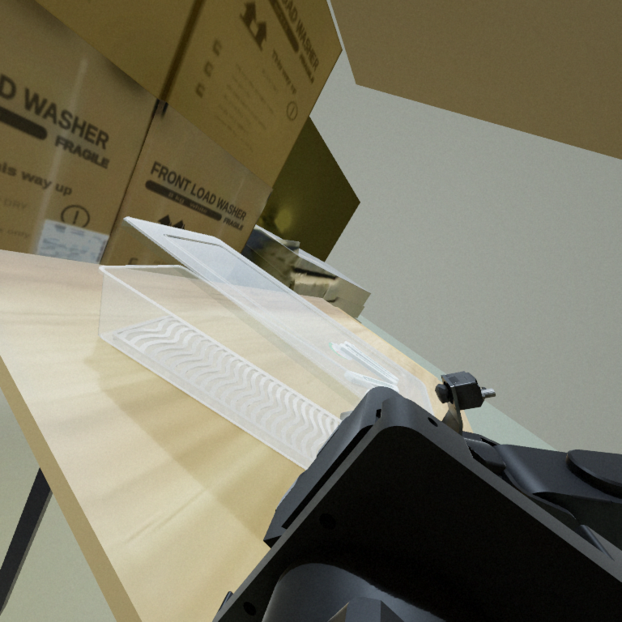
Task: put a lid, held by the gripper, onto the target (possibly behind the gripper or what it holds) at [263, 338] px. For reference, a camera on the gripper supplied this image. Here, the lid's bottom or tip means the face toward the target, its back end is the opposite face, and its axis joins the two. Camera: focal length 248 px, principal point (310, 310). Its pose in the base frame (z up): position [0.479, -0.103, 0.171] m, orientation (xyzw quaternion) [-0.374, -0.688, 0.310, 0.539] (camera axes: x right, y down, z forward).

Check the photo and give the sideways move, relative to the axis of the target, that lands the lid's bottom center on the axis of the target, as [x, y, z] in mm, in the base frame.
[-19.2, -10.5, 0.0]
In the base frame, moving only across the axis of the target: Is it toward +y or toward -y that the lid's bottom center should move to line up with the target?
-y
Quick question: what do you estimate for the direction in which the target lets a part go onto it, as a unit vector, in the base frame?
[0.00, 0.00, -1.00]
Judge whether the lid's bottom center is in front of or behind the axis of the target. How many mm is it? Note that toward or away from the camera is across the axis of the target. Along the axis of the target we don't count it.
Can't tell exactly from this view: somewhere between 29.0 mm in front and 19.0 mm in front. A closer look or another angle would help.
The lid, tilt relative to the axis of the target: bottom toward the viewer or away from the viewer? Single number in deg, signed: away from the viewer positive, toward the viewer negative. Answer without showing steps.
3
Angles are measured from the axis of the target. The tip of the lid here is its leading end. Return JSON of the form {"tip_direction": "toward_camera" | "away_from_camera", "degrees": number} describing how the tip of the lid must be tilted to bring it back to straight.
{"tip_direction": "toward_camera", "degrees": 3}
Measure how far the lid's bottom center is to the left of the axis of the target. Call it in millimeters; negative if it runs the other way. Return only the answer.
-8.1
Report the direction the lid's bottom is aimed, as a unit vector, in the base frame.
[-0.05, -0.01, -1.00]
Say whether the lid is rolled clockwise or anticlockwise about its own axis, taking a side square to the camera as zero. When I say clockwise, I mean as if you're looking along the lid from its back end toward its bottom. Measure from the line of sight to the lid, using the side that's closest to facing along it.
clockwise
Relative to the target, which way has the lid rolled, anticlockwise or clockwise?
clockwise
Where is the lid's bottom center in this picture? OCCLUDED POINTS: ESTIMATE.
(285, 316)
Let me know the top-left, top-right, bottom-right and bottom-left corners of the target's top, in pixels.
(93, 264), (181, 264), (376, 387), (392, 454)
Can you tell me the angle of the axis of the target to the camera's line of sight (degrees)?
66
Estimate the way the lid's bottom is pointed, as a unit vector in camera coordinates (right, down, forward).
[-0.51, 0.81, 0.28]
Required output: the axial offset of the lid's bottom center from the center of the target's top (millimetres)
38.2
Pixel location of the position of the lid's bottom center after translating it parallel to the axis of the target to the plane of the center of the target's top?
(265, 350)
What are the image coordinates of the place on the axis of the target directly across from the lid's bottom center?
(281, 306)
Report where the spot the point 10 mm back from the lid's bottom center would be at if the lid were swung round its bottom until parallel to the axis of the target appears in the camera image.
(291, 307)
